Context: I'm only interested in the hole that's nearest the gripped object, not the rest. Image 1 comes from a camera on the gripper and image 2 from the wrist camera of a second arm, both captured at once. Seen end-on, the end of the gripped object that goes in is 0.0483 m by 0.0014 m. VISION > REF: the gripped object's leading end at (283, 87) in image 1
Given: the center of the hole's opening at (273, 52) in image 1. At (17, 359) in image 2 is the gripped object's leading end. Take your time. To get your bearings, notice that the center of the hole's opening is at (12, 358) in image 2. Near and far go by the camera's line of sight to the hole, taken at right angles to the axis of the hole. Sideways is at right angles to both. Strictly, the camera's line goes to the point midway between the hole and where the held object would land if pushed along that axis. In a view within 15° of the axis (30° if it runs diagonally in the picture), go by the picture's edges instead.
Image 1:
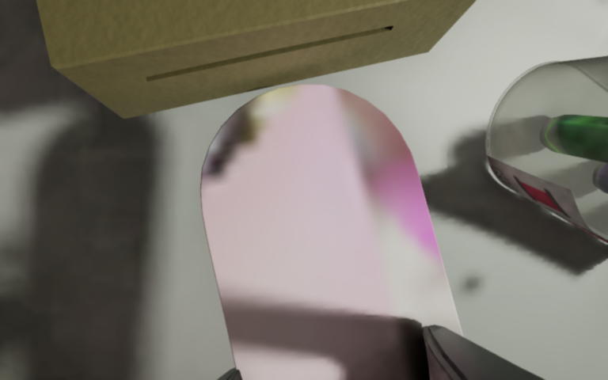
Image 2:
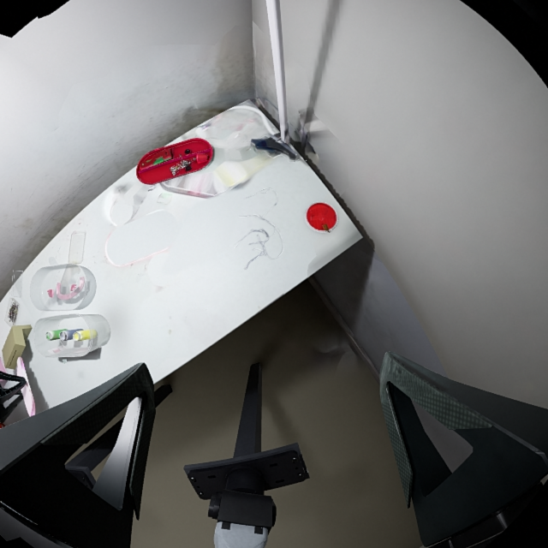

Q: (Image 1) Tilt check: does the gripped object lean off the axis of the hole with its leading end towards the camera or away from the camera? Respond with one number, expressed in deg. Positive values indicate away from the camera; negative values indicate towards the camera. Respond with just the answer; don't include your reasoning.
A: 0
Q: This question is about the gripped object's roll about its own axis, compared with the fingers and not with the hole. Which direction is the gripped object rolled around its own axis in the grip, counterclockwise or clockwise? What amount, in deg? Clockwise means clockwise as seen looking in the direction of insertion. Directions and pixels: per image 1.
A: 9 deg clockwise
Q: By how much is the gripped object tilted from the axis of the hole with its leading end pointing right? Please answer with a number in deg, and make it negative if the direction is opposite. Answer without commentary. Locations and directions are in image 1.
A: +1
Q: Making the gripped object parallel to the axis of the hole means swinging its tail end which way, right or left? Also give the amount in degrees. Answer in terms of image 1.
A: 1 deg right
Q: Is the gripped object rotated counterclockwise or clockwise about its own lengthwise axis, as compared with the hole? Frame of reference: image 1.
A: Counterclockwise
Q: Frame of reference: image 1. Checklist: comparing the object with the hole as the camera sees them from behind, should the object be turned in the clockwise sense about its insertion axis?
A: Yes
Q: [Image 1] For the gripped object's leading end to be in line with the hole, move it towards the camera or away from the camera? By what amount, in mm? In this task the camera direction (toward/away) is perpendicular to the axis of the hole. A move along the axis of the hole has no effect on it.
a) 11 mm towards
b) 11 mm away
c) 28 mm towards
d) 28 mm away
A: a
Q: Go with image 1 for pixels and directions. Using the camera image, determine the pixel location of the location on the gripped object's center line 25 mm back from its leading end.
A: (311, 195)
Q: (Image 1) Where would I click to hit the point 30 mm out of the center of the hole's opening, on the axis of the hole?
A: (314, 203)
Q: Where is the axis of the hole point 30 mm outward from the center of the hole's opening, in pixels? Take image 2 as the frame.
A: (15, 369)
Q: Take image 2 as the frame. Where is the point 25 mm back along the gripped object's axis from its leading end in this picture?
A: (20, 369)
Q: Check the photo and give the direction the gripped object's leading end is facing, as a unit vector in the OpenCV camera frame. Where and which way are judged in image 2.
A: [-0.71, -0.58, 0.40]
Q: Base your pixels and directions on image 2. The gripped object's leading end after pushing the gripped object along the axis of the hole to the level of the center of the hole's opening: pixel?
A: (17, 358)
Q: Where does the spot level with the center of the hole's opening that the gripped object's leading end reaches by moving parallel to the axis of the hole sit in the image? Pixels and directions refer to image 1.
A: (280, 75)
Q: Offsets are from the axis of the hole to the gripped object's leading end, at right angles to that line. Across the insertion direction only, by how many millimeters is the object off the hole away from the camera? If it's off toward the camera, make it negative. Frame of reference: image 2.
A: +4 mm
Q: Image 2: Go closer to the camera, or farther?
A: Closer.
